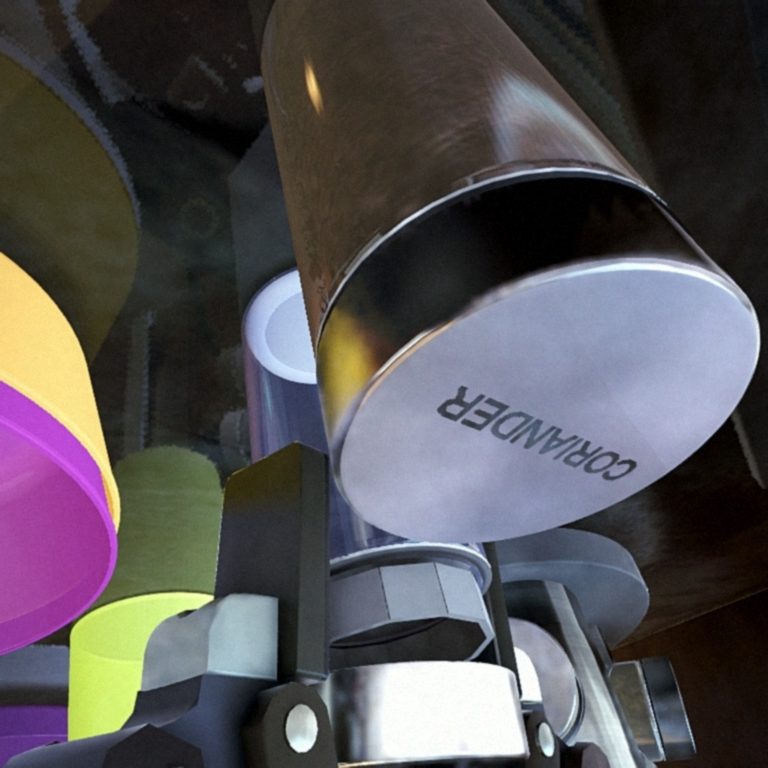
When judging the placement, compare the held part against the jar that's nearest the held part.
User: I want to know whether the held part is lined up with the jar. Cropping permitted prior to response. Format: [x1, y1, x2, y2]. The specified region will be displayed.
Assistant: [130, 328, 570, 768]
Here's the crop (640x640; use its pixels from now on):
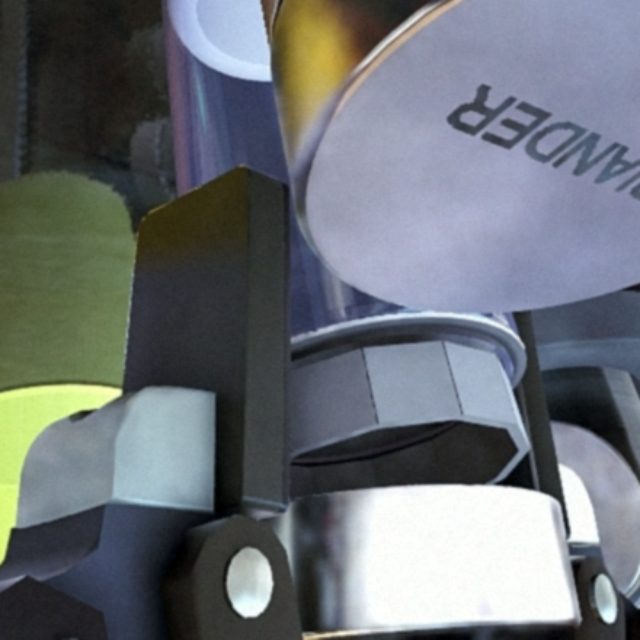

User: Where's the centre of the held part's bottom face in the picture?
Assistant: (377, 526)

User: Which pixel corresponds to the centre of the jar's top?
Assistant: (382, 481)

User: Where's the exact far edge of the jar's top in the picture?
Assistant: (390, 525)

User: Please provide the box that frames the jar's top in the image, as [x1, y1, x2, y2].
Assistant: [229, 416, 530, 536]

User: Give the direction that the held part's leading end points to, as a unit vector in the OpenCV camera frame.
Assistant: [-0.08, -0.82, 0.57]

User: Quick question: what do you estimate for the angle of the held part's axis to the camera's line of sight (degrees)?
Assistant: 80.7

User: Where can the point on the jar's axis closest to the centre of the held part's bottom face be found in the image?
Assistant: (390, 522)

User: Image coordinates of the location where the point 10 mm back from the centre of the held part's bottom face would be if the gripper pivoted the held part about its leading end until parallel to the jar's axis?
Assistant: (395, 619)

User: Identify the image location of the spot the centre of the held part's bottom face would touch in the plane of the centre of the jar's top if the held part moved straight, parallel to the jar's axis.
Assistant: (369, 486)

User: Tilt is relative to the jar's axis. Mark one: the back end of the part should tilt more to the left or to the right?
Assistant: right

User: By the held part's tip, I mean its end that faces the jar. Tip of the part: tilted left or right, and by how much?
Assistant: Right by 7.4°

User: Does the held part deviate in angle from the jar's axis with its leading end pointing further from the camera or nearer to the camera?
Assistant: Nearer

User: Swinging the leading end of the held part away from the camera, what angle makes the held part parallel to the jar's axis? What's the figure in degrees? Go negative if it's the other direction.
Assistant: +5.7
